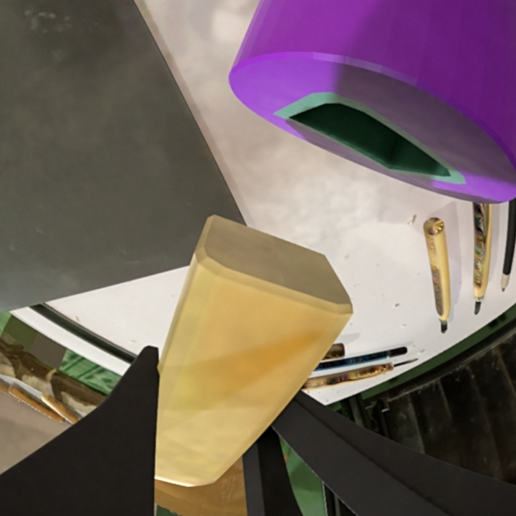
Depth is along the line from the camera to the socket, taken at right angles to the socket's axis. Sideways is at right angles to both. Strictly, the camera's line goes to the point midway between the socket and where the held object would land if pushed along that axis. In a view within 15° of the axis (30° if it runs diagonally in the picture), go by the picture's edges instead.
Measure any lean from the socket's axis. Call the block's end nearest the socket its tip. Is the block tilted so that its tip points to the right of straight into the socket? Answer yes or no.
yes
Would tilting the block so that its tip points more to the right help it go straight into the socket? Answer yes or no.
no
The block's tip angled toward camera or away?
toward
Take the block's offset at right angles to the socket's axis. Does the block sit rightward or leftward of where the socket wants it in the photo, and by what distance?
Leftward, 8 mm
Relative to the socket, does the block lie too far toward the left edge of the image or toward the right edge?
It lies too far toward the left edge.
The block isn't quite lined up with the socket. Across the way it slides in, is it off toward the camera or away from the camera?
toward
